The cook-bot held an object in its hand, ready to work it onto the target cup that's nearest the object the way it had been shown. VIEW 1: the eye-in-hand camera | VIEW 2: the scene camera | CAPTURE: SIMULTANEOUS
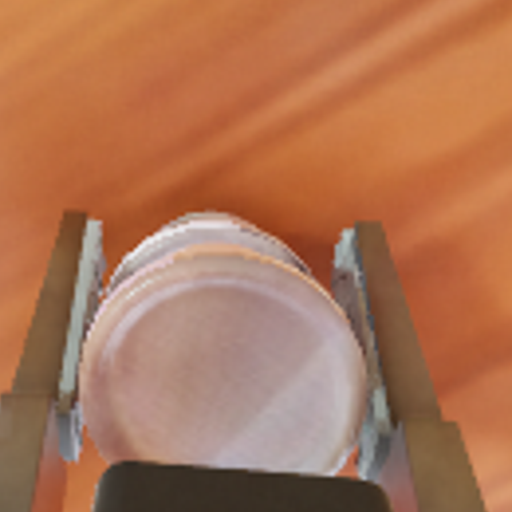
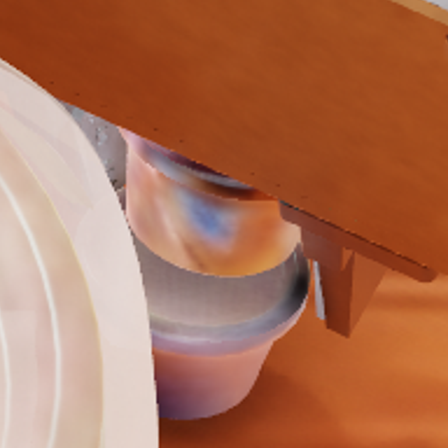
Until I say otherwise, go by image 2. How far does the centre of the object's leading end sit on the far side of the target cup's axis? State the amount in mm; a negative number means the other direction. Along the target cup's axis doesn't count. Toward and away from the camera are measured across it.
4

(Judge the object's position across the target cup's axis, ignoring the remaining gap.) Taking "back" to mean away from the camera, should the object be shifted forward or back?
forward

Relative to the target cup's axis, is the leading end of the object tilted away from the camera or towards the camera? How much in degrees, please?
Towards, 4°

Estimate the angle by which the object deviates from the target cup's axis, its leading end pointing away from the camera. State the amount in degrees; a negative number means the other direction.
-4
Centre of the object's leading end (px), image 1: (215, 323)
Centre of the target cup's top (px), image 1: (212, 336)
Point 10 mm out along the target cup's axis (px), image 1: (214, 364)
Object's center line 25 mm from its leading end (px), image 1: (220, 393)
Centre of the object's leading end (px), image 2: (211, 224)
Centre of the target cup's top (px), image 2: (194, 254)
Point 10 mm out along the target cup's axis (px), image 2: (203, 211)
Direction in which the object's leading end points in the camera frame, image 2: [-0.23, 0.79, 0.56]
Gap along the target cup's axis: 4 mm
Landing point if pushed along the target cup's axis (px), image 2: (207, 241)
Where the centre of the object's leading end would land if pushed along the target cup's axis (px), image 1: (215, 313)

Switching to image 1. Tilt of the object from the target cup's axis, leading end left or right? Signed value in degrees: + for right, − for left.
0
